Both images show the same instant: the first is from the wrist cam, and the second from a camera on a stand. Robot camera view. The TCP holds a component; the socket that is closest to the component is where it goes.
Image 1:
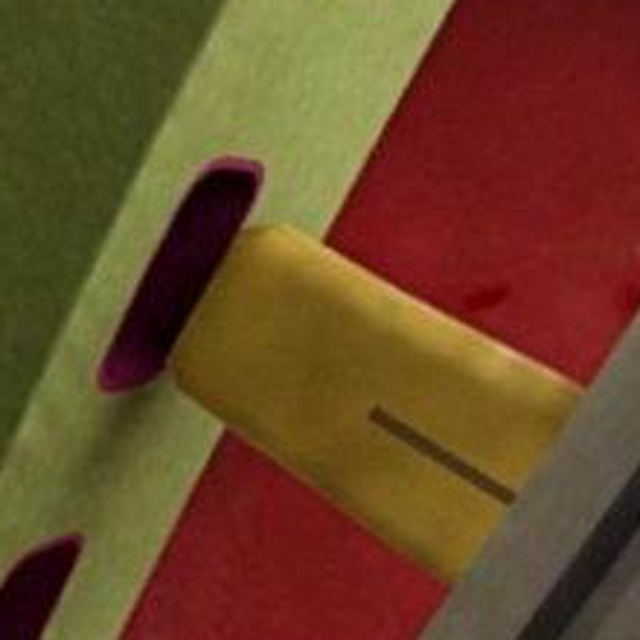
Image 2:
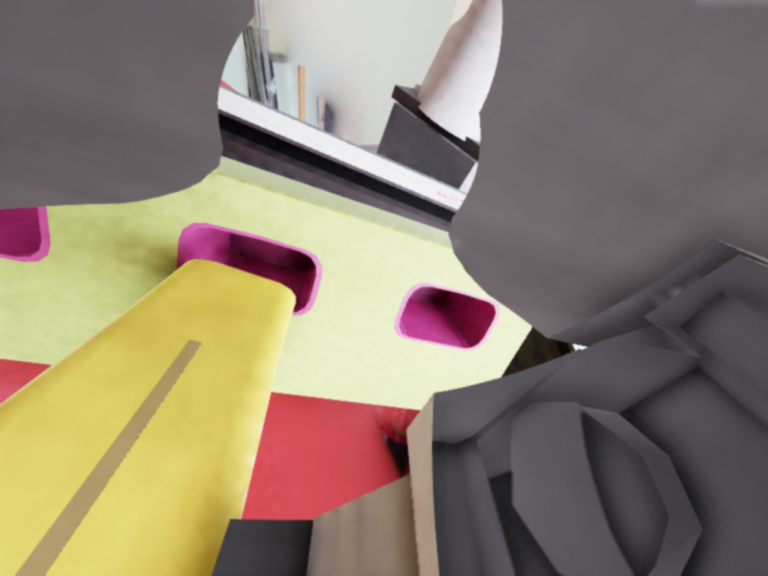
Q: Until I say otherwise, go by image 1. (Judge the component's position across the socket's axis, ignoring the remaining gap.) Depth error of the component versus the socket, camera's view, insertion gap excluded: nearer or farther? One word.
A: farther
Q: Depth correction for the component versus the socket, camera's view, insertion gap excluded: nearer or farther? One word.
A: nearer
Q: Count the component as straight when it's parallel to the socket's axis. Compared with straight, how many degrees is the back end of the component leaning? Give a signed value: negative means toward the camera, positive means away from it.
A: +12°
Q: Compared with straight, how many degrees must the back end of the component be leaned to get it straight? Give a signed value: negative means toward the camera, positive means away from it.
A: -12°
